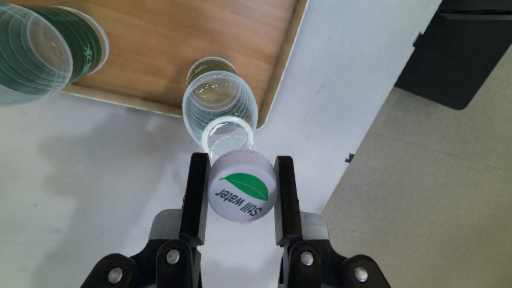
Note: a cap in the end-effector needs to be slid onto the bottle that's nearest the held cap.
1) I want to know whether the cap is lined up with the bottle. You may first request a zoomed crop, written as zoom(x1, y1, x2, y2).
zoom(160, 100, 290, 230)
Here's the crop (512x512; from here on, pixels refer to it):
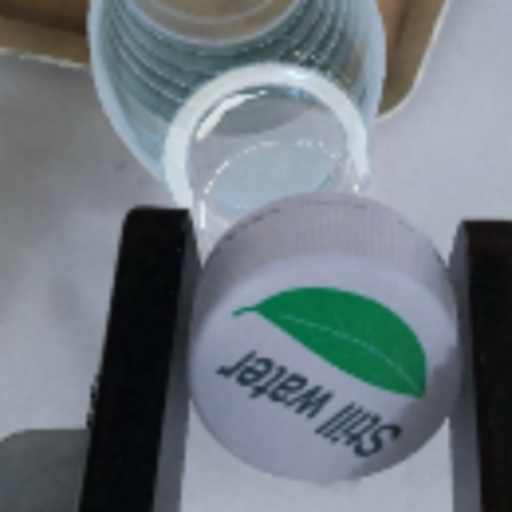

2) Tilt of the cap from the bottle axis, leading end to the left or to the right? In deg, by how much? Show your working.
Leading end at (325,306)
10 mm back along its center line: (325,351)
If it were straight, that would be at (338,355)
The difference has a component of 12.0 px to the left
At about 8.46 px/mm, that's 12.0 / 8.46 = 1.4 mm
Its rear end leans asin(1.4 / 10) = 8° that way, so its leading end points to the right
Final answer: right, 8°

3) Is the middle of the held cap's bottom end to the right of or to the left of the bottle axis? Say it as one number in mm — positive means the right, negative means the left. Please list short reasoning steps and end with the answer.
Leading end at (325,306), bottle at (281,212)
Gap along the axis ≈ 22.9 mm
Pushed straight on, it lands at (299,216)
Its miss has a component of 16.3 px to the right
Scale that way ≈ 6.76 px/mm
Offset = 16.3 / 6.76 = 2.4 mm
Final answer: 2.4

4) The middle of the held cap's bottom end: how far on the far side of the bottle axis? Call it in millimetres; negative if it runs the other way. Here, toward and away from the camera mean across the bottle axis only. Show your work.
Leading end at (325,306), bottle at (281,212)
Gap along the axis ≈ 22.9 mm
Pushed straight on, it lands at (299,216)
Its miss has a component of 9.0 px further from the camera
Scale that way ≈ 5.76 px/mm
Offset = 9.0 / 5.76 = 1.6 mm
Final answer: 1.6

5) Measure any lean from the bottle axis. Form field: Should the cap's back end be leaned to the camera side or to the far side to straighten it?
The back end should be leaned 6° to the far side.

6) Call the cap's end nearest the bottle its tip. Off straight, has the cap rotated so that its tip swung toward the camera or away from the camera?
Away from the camera

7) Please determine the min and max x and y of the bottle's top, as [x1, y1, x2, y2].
[193, 134, 365, 284]
